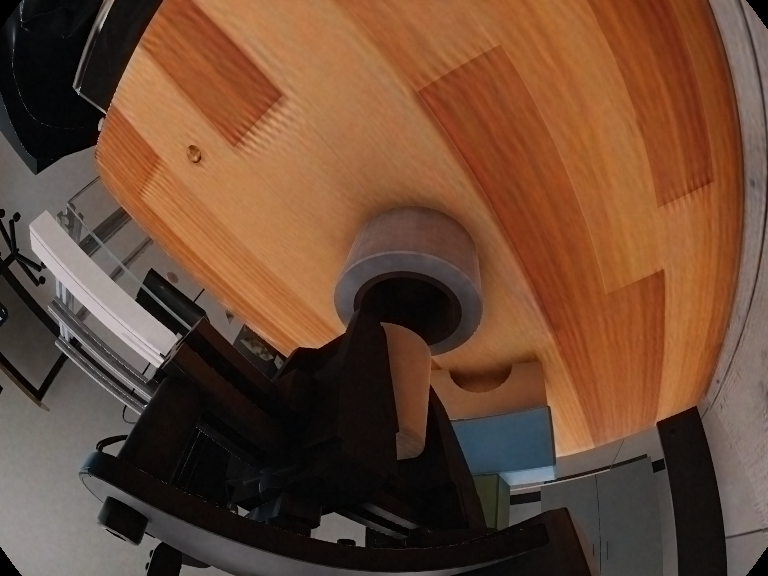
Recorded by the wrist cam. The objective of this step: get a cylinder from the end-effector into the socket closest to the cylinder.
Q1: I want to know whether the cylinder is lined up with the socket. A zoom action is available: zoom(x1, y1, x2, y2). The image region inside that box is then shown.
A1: zoom(250, 200, 490, 440)
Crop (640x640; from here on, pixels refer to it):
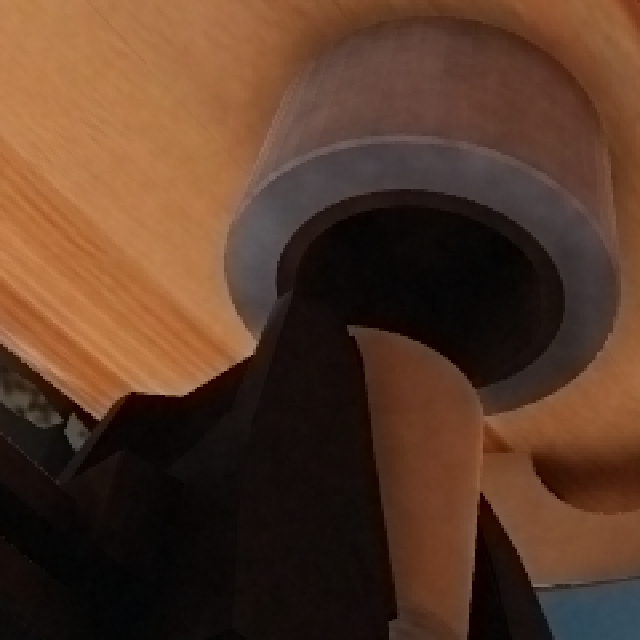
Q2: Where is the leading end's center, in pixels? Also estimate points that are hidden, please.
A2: [362, 412]
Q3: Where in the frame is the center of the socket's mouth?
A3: [418, 303]
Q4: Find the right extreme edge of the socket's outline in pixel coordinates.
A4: [542, 324]
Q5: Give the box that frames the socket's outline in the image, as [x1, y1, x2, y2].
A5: [294, 206, 544, 382]
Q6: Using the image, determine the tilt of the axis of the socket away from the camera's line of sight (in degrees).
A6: 47 deg
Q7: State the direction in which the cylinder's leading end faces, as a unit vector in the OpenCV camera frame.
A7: [0.16, -0.59, 0.79]
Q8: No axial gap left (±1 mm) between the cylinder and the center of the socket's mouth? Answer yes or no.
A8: no
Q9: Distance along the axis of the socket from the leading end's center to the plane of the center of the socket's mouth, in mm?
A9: 11.6 mm
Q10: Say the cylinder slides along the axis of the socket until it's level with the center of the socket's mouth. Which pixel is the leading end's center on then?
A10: [377, 338]
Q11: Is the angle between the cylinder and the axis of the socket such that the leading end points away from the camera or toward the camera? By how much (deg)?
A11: away, 6 deg
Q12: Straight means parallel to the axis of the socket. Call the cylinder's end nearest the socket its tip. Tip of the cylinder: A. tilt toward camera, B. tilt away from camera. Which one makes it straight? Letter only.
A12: A
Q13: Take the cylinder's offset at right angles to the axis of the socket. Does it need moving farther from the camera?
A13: No.
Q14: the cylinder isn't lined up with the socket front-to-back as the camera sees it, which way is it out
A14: back, away from the camera
